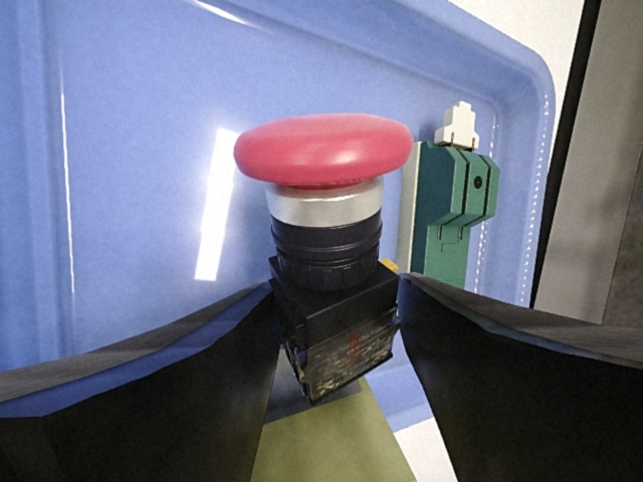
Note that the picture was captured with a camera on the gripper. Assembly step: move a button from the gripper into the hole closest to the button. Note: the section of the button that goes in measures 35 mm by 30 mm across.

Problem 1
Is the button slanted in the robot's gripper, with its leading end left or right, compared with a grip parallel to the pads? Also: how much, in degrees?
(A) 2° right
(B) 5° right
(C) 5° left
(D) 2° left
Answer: D
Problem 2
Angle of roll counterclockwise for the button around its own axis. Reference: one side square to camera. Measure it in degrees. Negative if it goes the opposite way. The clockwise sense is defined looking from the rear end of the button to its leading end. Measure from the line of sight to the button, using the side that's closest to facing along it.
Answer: 28
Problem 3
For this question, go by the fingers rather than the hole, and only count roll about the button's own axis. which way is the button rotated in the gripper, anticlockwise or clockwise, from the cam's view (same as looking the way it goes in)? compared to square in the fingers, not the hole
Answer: anticlockwise
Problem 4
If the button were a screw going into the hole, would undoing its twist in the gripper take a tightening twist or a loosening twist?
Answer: It would take a tightening twist of 29 degrees.
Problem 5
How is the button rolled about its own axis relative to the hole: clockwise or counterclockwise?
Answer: counterclockwise
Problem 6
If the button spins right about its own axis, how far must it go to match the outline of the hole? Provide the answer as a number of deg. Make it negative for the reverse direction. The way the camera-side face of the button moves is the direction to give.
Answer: -7
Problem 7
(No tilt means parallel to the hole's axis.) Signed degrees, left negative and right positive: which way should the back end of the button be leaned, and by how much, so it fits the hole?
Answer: +16°
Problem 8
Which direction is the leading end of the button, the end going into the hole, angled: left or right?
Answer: right
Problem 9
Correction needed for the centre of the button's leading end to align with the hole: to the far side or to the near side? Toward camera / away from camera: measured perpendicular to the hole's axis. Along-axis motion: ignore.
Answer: far side
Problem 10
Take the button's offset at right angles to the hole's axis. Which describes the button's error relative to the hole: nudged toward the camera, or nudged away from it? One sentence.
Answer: It's nudged toward the camera.
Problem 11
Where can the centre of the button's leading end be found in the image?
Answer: [332, 347]
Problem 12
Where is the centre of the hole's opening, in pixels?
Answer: [300, 360]
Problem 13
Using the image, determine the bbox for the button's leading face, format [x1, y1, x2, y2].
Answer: [279, 305, 393, 408]
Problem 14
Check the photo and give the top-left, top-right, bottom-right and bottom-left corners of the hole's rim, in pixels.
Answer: [252, 337], [324, 324], [351, 385], [265, 412]
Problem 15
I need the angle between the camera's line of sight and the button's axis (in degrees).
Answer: 36°
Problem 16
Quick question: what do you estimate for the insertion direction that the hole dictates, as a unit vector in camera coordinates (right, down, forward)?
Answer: [-0.22, 0.83, 0.51]
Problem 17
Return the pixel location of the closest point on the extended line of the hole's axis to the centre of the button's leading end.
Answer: [309, 328]
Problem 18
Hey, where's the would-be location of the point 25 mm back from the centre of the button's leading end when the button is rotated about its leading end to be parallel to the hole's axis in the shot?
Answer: [351, 301]
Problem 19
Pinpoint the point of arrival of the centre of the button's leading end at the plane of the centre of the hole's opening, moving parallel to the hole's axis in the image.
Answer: [320, 378]
